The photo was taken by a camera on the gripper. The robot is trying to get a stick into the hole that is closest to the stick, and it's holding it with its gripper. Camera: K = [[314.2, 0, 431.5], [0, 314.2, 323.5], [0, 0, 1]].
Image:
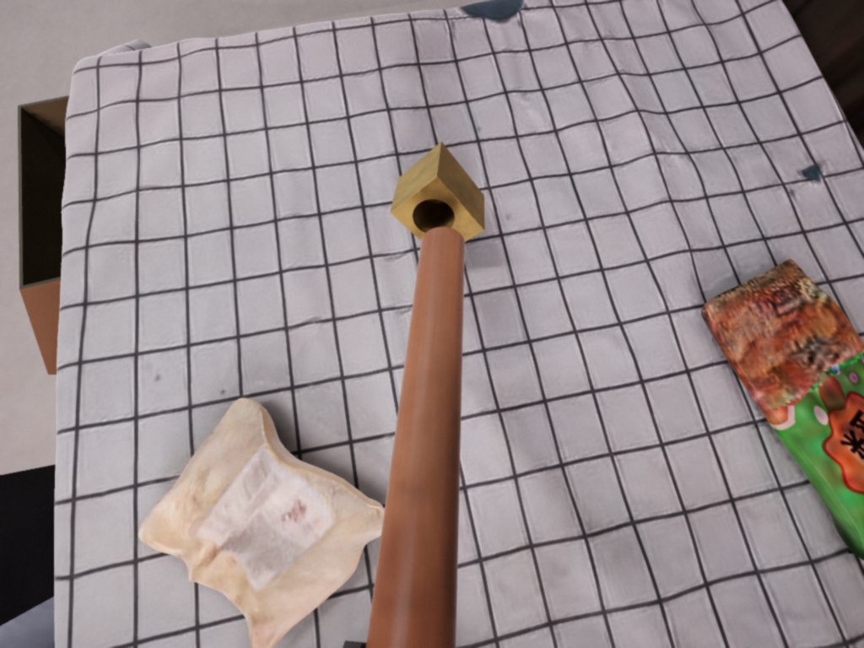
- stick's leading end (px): (442, 243)
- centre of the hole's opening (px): (433, 218)
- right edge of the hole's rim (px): (454, 220)
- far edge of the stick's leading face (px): (440, 259)
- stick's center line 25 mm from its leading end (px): (440, 275)
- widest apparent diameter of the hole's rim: 42 px
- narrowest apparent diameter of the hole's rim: 35 px
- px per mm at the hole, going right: 1.5
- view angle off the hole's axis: 38°
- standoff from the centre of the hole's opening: 32 mm
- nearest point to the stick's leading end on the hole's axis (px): (429, 251)
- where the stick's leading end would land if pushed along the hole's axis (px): (446, 209)

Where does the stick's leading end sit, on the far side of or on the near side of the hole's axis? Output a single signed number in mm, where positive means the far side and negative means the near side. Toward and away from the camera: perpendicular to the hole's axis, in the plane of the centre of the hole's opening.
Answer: -7

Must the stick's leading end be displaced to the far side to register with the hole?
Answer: yes
